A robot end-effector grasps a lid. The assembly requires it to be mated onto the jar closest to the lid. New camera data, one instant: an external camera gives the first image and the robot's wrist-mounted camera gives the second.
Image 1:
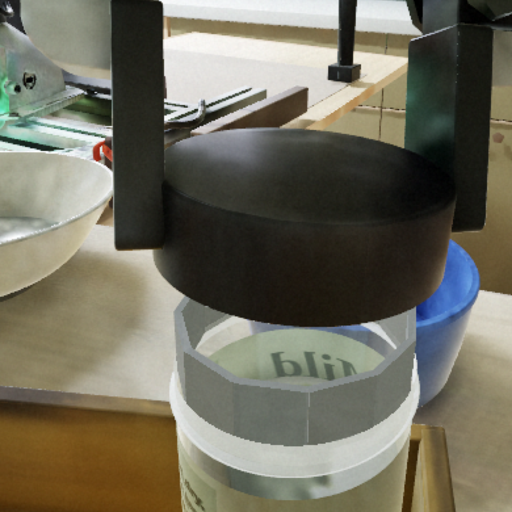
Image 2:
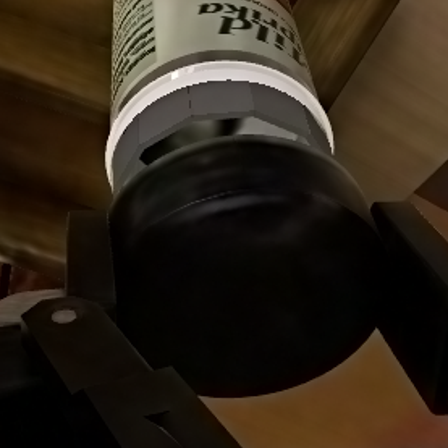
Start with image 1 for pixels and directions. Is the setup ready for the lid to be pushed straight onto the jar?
Not yet. Swing the lid's back end 3° to the left, pivoting on its leading end. Then push it straight on.
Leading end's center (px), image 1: [301, 246]
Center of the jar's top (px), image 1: [298, 307]
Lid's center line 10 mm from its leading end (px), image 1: [306, 195]
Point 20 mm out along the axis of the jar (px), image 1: [301, 210]
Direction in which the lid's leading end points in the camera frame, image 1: [-0.10, 0.94, 0.31]
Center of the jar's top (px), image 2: [225, 205]
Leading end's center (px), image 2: [233, 246]
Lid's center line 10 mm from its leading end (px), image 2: [241, 282]
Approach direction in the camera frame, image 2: [0.02, -0.62, 0.78]
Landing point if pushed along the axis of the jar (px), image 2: [226, 204]
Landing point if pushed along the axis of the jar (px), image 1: [300, 306]
